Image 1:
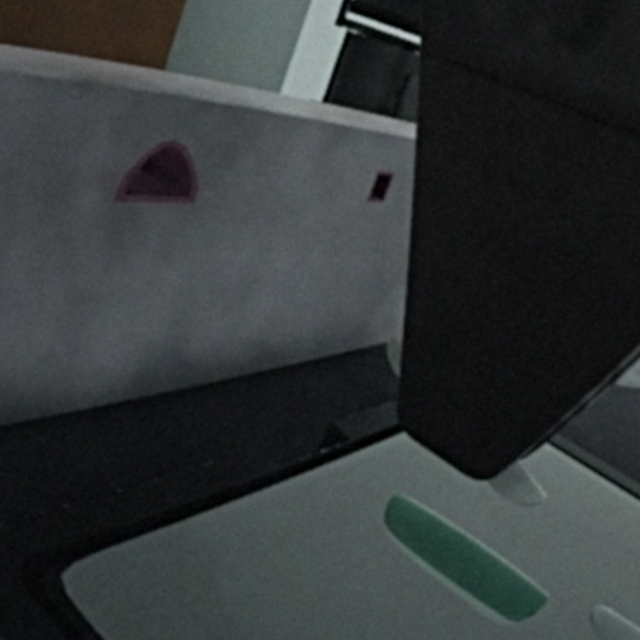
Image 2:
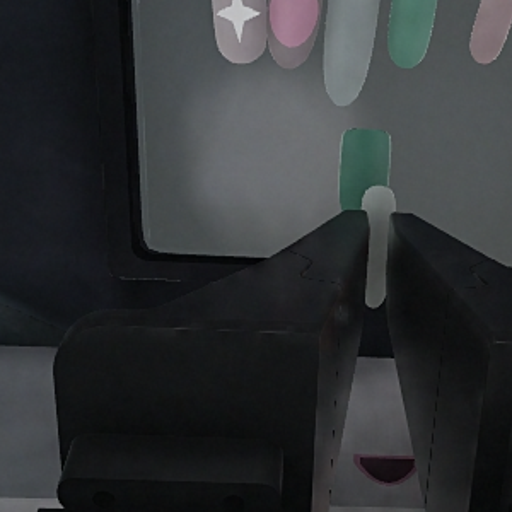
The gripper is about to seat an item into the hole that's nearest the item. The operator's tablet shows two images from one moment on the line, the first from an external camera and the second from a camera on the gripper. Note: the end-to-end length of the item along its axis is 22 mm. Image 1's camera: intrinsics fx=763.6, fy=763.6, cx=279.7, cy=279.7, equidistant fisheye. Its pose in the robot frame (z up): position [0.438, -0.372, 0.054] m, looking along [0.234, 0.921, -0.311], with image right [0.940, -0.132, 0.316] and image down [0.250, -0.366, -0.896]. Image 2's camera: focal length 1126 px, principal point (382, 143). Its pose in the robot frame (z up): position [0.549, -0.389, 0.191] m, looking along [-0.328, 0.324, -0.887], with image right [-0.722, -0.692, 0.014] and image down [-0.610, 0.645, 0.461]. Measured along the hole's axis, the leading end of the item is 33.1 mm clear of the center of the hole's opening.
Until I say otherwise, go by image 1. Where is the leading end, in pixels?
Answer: (391, 339)
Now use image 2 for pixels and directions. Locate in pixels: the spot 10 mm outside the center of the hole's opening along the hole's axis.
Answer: (391, 429)
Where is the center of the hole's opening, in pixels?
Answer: (387, 470)
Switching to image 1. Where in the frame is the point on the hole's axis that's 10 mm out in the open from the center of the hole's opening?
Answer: (220, 203)
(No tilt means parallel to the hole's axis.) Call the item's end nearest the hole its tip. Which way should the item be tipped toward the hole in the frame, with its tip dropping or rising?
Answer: dropping
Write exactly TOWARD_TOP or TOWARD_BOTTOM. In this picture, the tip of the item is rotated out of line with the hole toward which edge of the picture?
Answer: TOWARD_TOP
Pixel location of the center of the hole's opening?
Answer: (164, 171)
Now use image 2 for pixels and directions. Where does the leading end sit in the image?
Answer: (373, 307)
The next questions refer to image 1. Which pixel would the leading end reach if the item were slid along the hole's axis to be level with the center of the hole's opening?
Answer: (180, 210)
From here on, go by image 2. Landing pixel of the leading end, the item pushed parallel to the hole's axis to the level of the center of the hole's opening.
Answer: (363, 450)
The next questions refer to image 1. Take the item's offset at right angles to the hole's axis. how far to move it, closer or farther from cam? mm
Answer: closer, 6.0 mm
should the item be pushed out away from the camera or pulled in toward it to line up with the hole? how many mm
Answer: pulled in toward the camera, 6.0 mm
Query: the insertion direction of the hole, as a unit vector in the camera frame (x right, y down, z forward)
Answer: [-0.71, -0.44, 0.55]
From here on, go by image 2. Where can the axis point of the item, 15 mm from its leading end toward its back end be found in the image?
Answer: (377, 224)
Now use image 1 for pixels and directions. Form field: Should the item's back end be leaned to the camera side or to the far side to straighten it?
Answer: The back end should be leaned 5° to the camera side.
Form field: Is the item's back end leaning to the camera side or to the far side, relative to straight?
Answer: The back end leans 5° to the far side.
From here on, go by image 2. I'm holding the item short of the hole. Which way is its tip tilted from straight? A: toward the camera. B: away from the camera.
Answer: A
